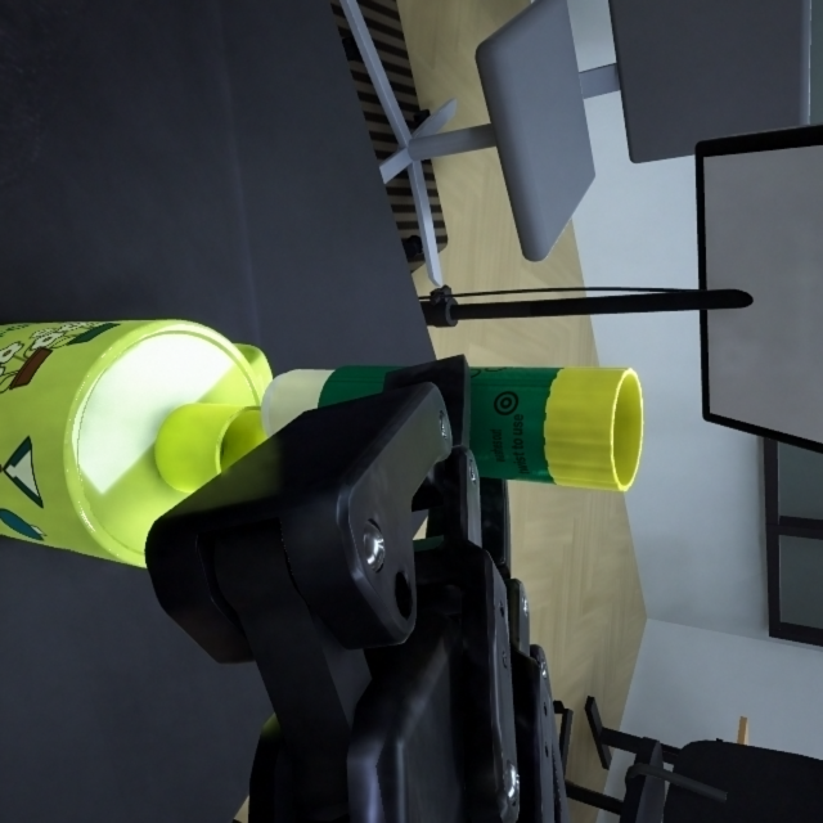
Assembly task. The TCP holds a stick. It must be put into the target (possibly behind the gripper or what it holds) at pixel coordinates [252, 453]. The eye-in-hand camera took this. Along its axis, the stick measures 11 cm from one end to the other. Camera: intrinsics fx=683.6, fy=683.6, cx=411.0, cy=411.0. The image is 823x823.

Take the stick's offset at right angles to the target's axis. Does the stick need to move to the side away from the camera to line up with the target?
No
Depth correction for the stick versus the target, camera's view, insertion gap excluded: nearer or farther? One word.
nearer
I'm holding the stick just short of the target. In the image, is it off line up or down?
up
